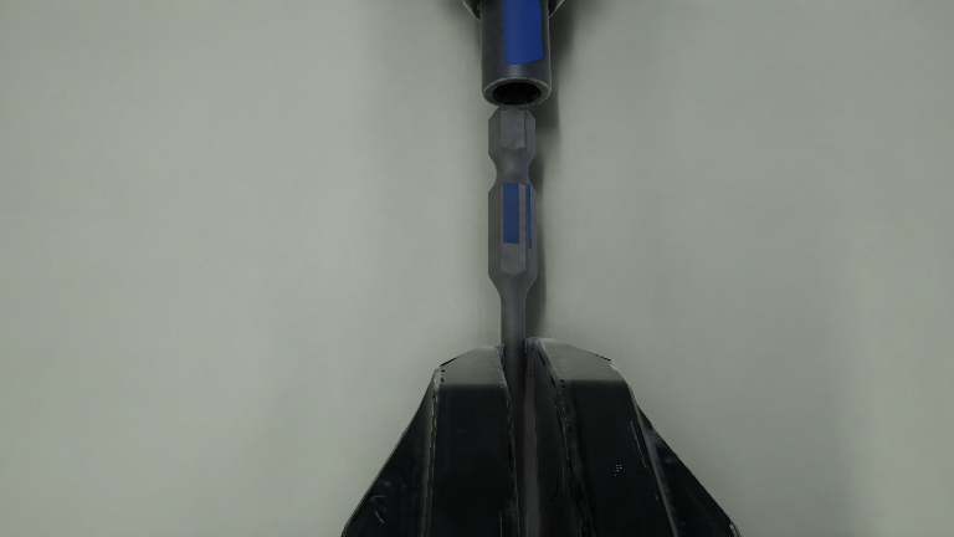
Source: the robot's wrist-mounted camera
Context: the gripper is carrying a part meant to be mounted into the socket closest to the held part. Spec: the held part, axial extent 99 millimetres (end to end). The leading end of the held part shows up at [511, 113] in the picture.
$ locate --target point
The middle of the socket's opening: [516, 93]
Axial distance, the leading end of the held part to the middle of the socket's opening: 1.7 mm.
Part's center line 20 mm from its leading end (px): [512, 240]
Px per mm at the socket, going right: 6.8
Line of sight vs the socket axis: 64°
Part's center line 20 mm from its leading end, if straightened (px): [515, 240]
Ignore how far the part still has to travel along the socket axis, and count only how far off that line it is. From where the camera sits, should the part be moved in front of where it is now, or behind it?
in front
